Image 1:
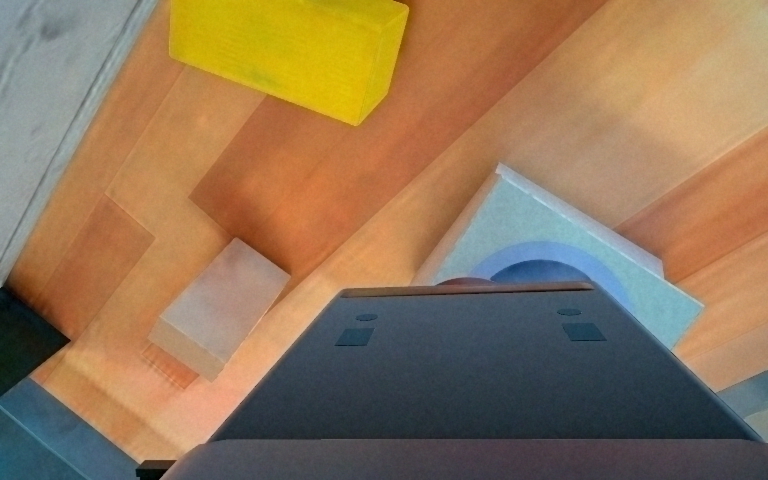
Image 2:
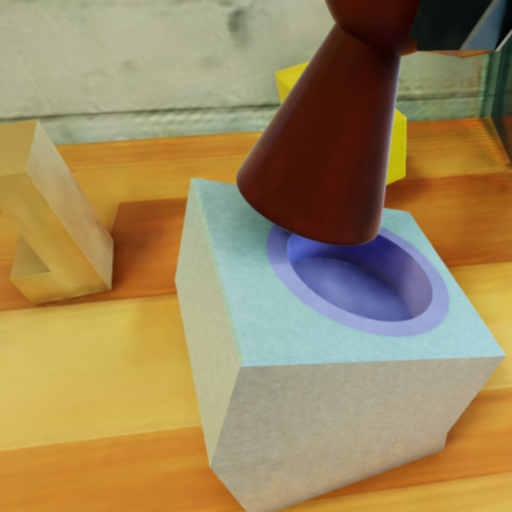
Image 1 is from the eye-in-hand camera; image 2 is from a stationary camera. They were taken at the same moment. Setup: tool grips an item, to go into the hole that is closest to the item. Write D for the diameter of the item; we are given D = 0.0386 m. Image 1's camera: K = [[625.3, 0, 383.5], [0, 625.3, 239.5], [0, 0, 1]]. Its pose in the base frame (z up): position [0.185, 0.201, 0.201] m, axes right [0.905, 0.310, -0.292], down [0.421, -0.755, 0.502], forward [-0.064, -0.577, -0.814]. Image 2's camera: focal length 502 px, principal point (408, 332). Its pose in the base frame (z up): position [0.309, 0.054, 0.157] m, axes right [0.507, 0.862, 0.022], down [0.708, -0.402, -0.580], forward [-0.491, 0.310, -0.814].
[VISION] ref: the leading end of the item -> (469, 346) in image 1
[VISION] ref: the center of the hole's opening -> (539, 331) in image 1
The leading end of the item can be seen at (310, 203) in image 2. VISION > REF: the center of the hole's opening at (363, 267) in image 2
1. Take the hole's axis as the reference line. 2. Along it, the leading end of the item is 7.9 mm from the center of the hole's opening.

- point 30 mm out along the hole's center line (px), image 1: (554, 365)
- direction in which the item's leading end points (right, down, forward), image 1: [0.13, -0.07, 0.99]
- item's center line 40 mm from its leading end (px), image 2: (366, 45)
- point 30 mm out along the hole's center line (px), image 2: (407, 167)
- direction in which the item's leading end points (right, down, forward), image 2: [-0.41, 0.72, 0.56]
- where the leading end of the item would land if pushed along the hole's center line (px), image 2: (302, 228)
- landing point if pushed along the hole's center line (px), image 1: (468, 338)

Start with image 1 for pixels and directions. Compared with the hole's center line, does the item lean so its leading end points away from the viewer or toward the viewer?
away

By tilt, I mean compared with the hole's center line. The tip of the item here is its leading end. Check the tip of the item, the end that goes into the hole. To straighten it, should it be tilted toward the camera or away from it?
Toward the camera
